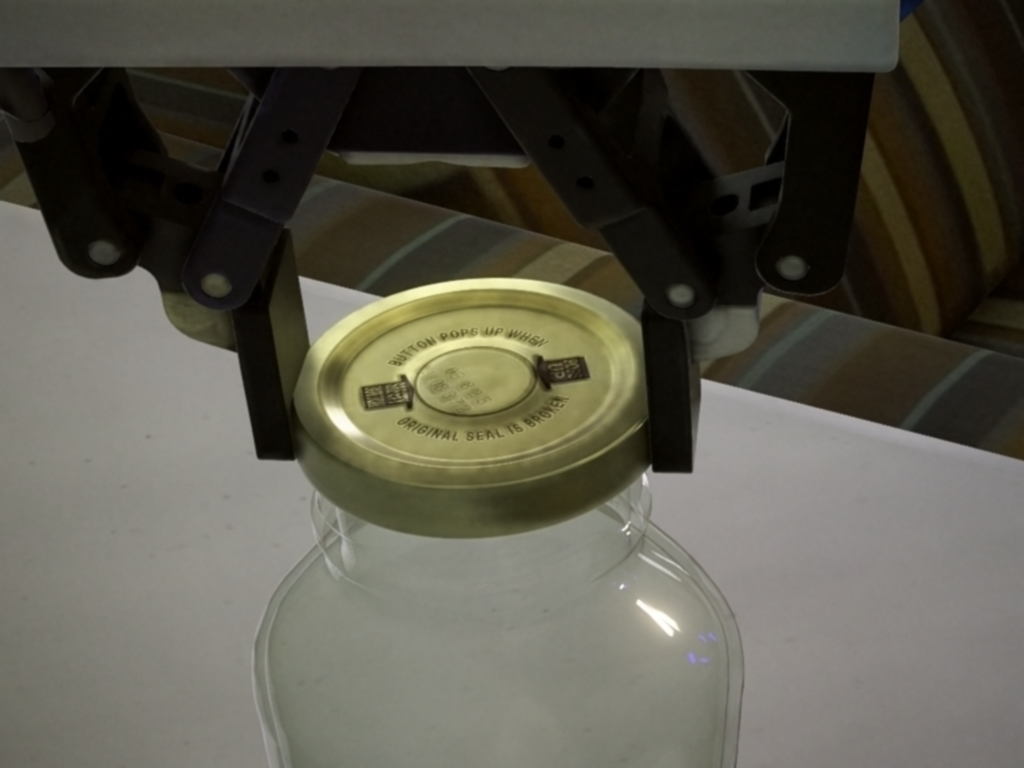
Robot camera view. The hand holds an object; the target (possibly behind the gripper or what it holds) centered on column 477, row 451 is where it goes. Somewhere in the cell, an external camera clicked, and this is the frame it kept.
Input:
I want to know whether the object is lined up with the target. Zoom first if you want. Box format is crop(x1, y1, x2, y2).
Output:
crop(110, 100, 710, 700)
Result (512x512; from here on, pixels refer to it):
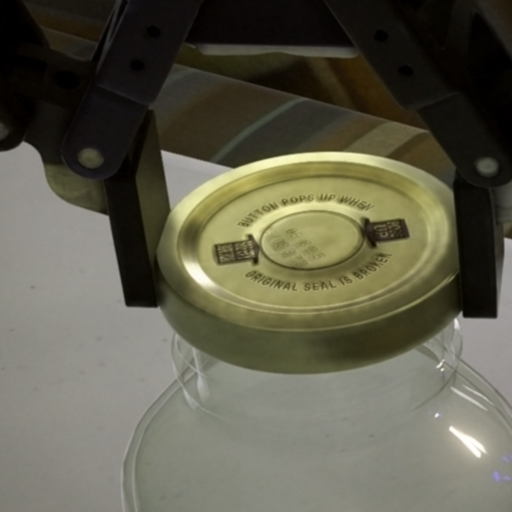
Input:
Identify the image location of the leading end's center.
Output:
(316, 279)
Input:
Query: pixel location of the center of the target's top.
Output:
(313, 300)
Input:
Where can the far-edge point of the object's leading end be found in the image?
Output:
(310, 192)
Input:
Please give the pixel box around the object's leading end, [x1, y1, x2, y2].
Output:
[158, 191, 475, 376]
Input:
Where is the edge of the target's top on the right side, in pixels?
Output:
(452, 290)
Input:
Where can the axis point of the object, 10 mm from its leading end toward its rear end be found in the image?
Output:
(312, 239)
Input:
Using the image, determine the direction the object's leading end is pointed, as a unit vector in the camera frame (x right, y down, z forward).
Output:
[0.07, 0.82, 0.56]
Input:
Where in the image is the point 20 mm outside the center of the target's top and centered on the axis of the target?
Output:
(307, 216)
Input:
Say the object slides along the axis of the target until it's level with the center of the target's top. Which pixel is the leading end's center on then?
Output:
(317, 300)
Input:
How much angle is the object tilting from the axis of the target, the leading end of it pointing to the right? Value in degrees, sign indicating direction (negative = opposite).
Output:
1
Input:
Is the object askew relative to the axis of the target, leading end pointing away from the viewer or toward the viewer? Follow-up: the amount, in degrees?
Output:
4 deg away
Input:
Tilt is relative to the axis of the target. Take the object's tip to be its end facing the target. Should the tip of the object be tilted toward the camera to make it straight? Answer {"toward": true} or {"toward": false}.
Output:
{"toward": true}
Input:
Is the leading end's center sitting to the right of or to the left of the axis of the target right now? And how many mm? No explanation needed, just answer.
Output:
1 mm right
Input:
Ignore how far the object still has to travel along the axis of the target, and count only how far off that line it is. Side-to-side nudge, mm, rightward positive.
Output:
-1 mm
